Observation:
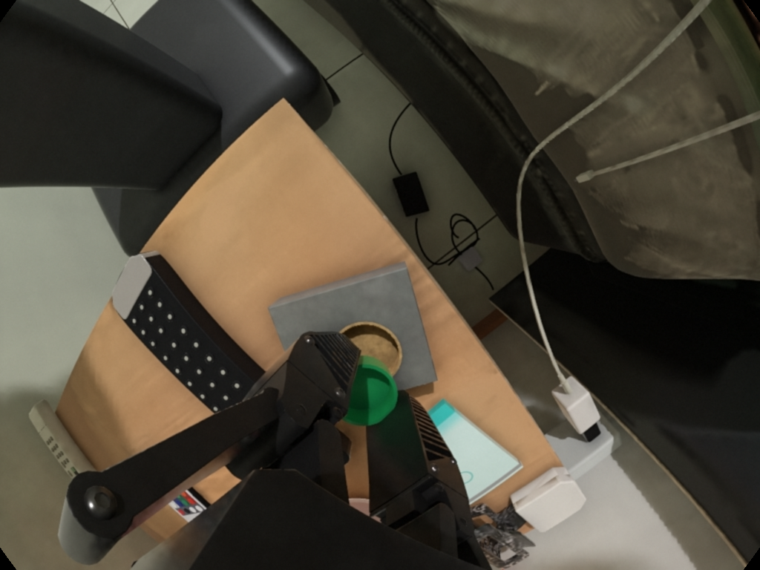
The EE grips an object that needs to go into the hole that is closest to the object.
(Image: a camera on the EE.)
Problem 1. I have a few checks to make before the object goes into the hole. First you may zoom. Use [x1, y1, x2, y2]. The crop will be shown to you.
[280, 270, 460, 450]
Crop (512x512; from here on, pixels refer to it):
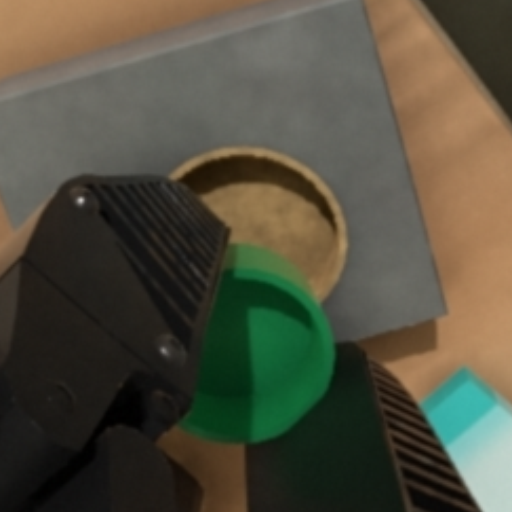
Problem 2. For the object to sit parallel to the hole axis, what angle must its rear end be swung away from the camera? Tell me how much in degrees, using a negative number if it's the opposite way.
9.5
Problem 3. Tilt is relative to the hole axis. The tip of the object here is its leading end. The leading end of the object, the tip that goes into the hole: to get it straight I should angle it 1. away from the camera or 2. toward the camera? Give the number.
2
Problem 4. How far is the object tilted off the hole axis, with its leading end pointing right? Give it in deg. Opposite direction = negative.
-6.5
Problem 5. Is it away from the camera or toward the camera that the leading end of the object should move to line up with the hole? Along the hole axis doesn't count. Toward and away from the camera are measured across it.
toward
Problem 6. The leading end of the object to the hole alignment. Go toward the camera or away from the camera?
toward
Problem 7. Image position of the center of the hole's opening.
(245, 243)
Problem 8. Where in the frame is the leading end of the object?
(232, 324)
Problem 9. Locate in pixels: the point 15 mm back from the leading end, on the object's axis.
(237, 359)
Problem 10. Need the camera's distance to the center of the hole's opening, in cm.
15.8 cm
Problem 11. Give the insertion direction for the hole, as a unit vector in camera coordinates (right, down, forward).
[0.03, -0.21, 0.98]
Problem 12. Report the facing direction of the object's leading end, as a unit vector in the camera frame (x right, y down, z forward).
[-0.11, -0.07, 0.99]
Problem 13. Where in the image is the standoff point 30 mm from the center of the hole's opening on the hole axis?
(231, 330)
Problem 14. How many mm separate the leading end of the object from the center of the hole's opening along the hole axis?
7 mm
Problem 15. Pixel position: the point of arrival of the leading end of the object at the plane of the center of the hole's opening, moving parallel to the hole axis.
(235, 304)
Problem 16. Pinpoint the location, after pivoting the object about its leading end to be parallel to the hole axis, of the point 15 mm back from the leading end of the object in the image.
(224, 371)
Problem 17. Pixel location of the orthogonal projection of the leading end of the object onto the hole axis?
(242, 261)
